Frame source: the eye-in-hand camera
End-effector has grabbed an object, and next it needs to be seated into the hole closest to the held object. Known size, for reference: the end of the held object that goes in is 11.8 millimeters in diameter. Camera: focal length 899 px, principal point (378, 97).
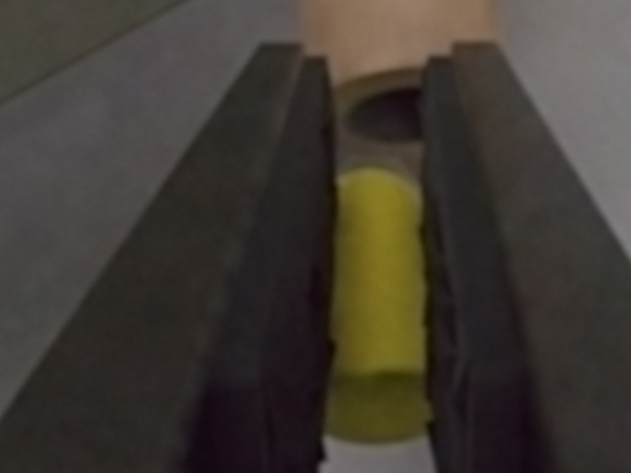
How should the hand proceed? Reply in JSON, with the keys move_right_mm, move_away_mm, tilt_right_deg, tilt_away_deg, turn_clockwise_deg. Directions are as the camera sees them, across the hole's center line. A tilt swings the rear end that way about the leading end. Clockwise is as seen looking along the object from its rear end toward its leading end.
{"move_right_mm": 4.8, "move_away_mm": -1.0, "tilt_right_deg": -1, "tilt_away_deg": 19, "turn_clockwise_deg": 0}
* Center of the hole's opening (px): (409, 116)
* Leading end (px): (366, 183)
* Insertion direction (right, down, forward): [-0.07, -0.89, 0.46]
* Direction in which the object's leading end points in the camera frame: [-0.07, -0.68, 0.73]
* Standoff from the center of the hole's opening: 6.5 mm
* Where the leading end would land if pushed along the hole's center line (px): (362, 124)
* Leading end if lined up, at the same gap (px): (415, 175)
